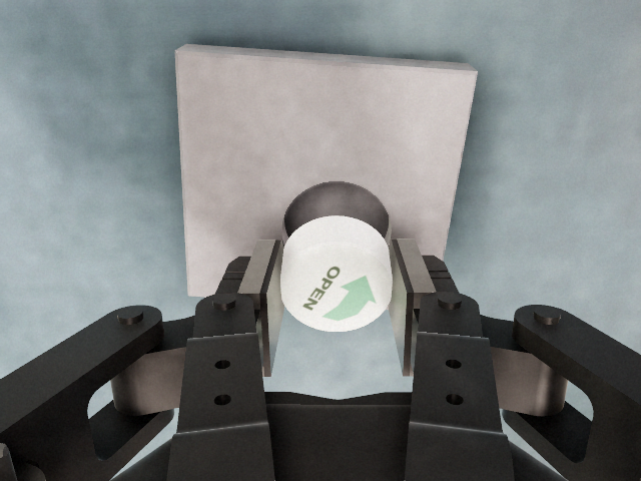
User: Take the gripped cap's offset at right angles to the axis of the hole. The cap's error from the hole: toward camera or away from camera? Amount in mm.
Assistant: Away from camera, 6.2 mm.

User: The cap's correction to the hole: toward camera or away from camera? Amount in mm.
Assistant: Toward camera, 6.2 mm.

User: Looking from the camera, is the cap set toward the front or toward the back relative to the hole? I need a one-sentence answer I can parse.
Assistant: It is set toward the back.

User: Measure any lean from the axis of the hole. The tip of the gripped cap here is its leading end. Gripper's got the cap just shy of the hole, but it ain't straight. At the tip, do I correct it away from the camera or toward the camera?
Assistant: Away

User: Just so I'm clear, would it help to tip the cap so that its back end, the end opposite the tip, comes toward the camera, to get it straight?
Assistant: Yes

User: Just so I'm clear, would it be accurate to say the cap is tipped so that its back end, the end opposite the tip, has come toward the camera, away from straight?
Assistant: No
